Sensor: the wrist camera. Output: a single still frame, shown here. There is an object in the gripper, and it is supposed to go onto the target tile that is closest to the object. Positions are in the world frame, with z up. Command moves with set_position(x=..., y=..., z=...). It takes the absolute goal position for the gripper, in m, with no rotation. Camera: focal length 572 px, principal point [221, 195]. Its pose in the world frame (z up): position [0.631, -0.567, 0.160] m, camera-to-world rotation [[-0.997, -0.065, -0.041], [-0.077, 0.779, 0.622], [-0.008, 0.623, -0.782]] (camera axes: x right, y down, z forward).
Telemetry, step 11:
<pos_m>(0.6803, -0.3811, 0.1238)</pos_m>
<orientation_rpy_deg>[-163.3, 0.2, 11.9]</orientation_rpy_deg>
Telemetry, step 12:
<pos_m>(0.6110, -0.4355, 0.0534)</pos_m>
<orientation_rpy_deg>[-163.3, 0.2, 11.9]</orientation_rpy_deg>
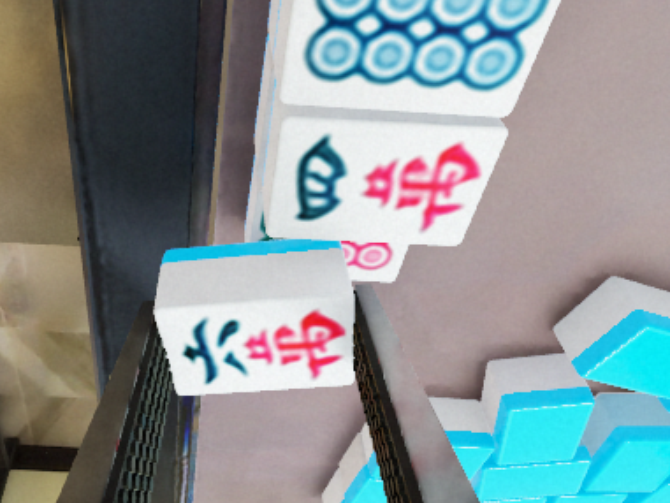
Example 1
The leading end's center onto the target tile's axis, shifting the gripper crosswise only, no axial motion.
set_position(x=0.5871, y=-0.4425, z=0.0534)
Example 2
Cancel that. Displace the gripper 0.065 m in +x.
set_position(x=0.6760, y=-0.4355, z=0.0534)
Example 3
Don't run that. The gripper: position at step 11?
(0.6803, -0.3811, 0.1238)
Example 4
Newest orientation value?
[-163.3, 0.2, 11.9]
